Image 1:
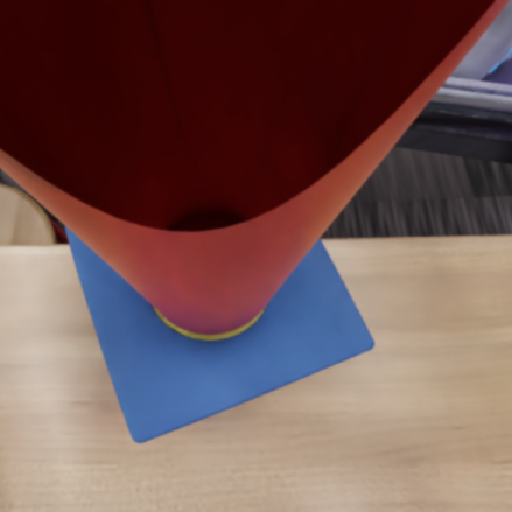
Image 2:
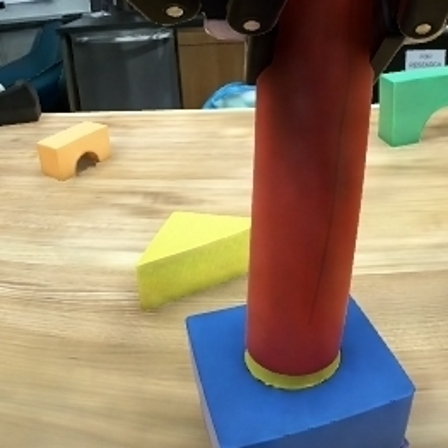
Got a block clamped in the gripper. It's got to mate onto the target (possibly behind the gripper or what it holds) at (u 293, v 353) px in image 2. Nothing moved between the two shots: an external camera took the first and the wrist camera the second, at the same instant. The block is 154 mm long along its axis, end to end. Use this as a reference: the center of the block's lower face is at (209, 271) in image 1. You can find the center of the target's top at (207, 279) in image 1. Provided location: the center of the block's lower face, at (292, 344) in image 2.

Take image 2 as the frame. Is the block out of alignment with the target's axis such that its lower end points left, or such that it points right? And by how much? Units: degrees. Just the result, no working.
left, 4.8°
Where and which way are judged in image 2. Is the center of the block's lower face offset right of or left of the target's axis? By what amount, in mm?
left, 0.2 mm
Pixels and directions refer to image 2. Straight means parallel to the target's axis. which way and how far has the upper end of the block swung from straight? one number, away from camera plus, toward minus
+2.5°
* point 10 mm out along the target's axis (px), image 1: (209, 264)
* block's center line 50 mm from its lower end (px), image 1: (190, 80)
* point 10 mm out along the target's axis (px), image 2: (293, 335)
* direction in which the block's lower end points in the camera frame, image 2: [-0.01, 0.97, 0.26]
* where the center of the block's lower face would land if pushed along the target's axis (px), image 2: (292, 353)
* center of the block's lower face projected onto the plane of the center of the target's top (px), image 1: (208, 278)
